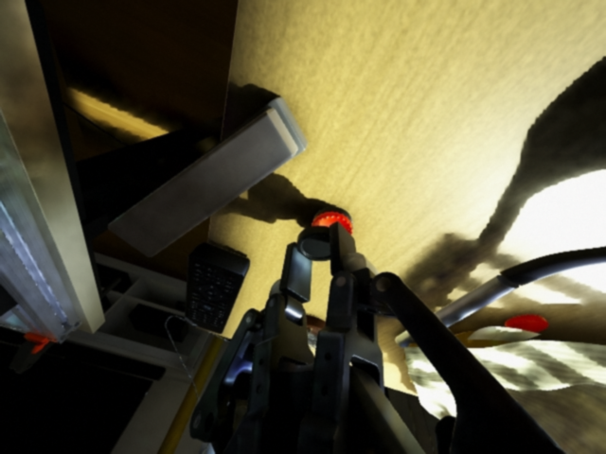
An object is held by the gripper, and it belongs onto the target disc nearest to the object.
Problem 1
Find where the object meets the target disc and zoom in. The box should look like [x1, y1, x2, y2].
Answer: [260, 190, 360, 290]
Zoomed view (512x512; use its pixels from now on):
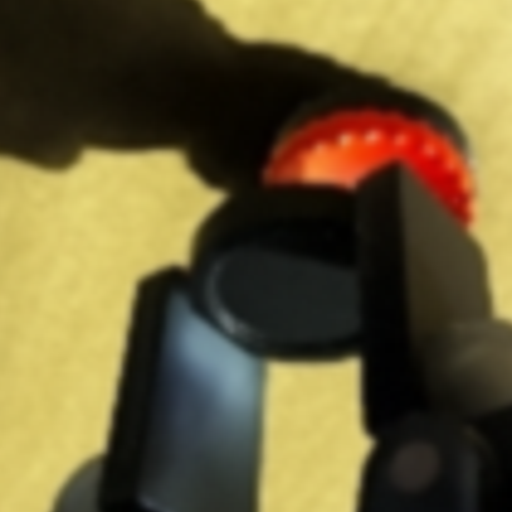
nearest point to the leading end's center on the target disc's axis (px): (363, 280)
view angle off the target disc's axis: 39°
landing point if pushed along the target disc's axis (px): (310, 200)

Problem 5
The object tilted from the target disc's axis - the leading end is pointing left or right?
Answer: left

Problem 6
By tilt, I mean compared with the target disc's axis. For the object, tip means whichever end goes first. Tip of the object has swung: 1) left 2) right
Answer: 1

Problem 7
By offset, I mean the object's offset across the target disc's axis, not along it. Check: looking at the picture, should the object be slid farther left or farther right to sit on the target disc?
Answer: Farther right

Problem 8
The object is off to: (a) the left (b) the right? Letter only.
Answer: a
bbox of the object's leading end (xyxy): [190, 179, 422, 328]
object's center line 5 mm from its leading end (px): (304, 288)
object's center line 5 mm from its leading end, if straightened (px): (302, 284)

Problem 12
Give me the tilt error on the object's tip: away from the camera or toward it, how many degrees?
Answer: Toward the camera, 8°
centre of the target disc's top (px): (364, 218)
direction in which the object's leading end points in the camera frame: [0.07, -0.71, 0.70]
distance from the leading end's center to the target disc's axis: 0.0087 m
